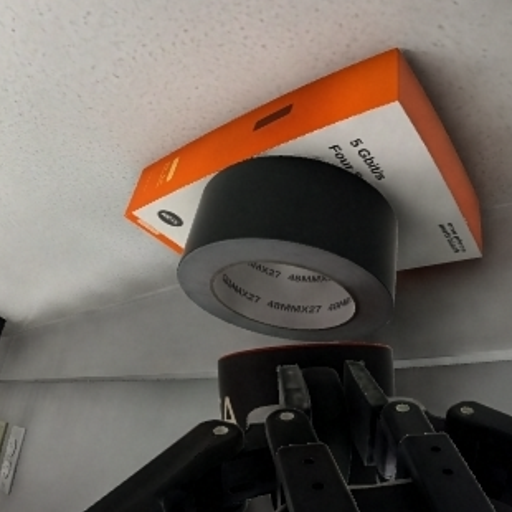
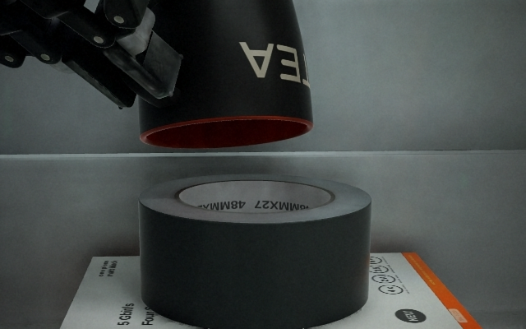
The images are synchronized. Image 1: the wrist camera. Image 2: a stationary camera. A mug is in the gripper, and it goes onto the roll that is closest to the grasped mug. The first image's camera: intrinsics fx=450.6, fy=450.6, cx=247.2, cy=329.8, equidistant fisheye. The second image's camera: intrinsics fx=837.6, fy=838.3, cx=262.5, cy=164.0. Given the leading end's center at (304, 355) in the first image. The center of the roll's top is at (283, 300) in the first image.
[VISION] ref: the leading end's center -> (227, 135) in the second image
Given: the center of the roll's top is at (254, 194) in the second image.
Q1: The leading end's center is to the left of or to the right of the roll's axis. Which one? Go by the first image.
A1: right
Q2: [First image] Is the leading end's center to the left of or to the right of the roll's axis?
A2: right
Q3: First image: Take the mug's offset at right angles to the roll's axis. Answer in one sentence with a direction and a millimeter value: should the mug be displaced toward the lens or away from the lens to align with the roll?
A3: It should be displaced 1.9 mm away from the lens.
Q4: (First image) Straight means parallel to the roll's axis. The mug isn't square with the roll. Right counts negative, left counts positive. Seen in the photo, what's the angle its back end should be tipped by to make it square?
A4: 14°
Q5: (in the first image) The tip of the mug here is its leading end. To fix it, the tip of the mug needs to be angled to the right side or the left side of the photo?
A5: It needs to be angled to the right side.
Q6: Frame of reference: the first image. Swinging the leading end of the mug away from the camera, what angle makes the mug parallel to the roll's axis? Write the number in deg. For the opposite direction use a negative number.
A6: 11
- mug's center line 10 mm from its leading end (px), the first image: (306, 375)
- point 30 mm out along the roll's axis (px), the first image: (273, 353)
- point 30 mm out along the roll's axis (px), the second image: (255, 135)
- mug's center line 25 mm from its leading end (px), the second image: (223, 87)
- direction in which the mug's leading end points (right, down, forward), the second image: [0.08, 0.99, -0.12]
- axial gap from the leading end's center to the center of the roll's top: 29.1 mm
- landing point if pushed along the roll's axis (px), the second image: (227, 191)
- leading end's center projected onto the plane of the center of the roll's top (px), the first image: (313, 304)
